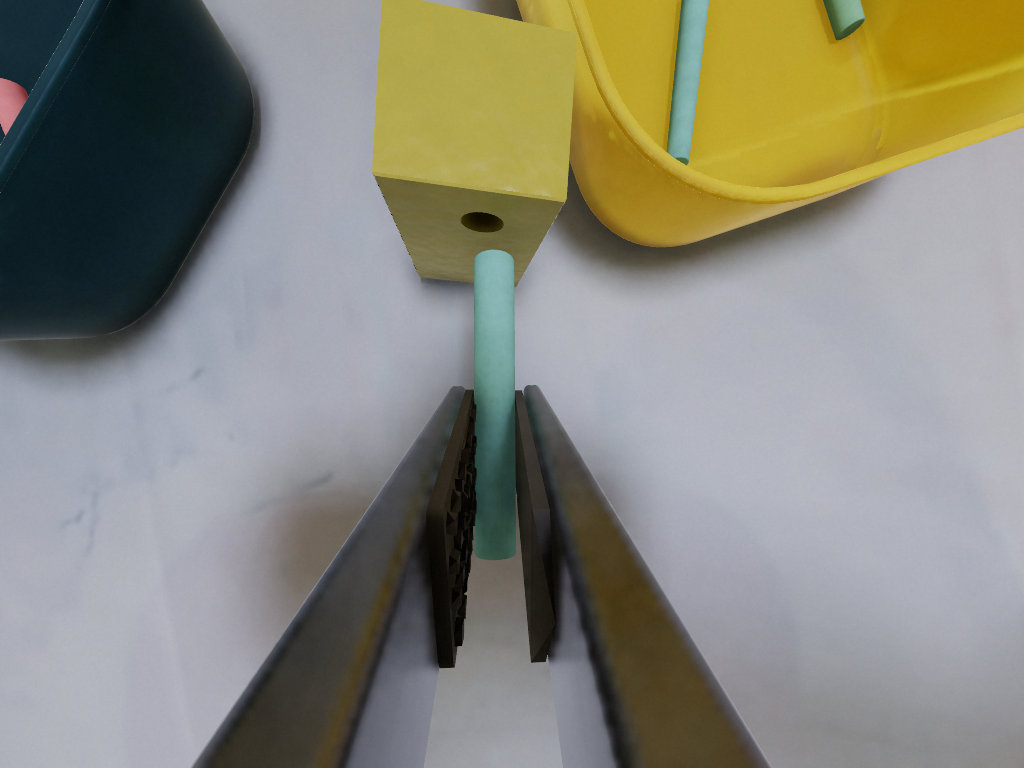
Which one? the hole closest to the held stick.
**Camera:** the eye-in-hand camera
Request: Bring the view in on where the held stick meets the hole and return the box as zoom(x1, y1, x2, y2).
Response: zoom(340, 200, 620, 480)
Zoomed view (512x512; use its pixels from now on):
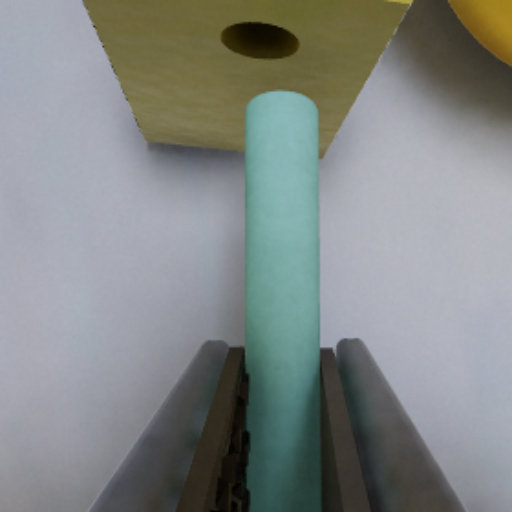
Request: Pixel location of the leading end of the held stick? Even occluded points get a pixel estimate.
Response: [281, 110]
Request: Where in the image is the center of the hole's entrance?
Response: [260, 41]
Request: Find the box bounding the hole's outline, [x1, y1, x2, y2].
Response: [220, 22, 299, 59]
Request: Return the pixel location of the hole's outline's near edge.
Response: [260, 22]
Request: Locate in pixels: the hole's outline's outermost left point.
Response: [220, 37]
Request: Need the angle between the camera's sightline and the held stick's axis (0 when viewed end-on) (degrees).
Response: 58°
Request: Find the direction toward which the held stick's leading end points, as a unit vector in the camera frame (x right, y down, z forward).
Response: [-0.02, -0.98, 0.21]
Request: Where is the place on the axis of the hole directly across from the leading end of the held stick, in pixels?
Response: [256, 104]
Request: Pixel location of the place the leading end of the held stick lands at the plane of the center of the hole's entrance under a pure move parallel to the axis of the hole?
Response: [285, 49]
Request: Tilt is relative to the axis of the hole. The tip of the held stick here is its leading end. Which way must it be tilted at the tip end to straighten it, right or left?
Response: right
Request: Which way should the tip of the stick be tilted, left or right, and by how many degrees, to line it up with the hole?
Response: Right, 3 degrees
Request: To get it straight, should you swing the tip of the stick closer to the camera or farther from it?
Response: closer
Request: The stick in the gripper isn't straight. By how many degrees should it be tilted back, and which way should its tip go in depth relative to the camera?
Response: 13°, tip toward the camera
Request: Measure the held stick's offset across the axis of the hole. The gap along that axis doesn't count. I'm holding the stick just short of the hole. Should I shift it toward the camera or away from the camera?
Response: I should shift it toward the camera.
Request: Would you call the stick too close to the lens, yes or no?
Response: No
